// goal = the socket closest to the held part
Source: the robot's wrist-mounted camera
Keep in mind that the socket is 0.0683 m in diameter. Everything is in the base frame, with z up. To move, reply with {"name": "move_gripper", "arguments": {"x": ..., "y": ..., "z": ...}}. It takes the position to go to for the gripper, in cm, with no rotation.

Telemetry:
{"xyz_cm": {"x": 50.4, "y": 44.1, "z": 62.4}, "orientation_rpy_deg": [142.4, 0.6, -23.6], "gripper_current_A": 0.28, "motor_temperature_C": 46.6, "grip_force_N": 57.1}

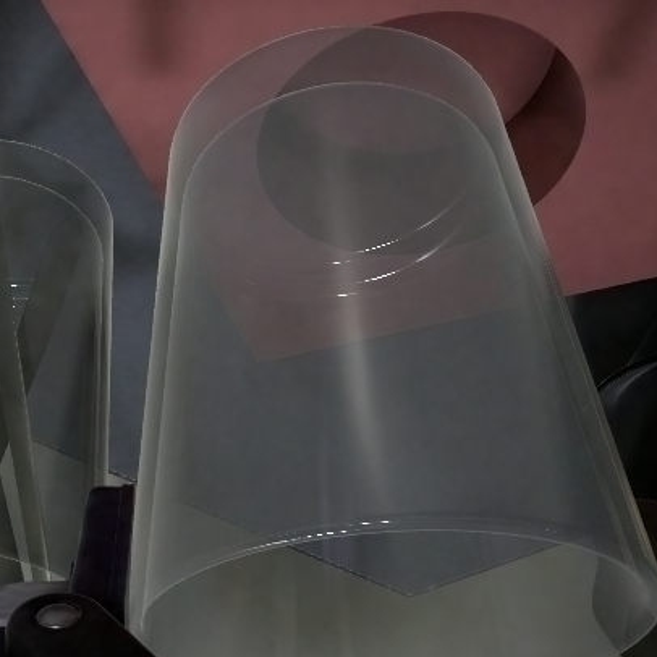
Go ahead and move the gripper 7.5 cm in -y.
{"name": "move_gripper", "arguments": {"x": 50.4, "y": 36.6, "z": 62.4}}

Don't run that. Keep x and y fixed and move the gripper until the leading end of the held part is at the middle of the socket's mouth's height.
{"name": "move_gripper", "arguments": {"x": 50.4, "y": 44.1, "z": 61.0}}
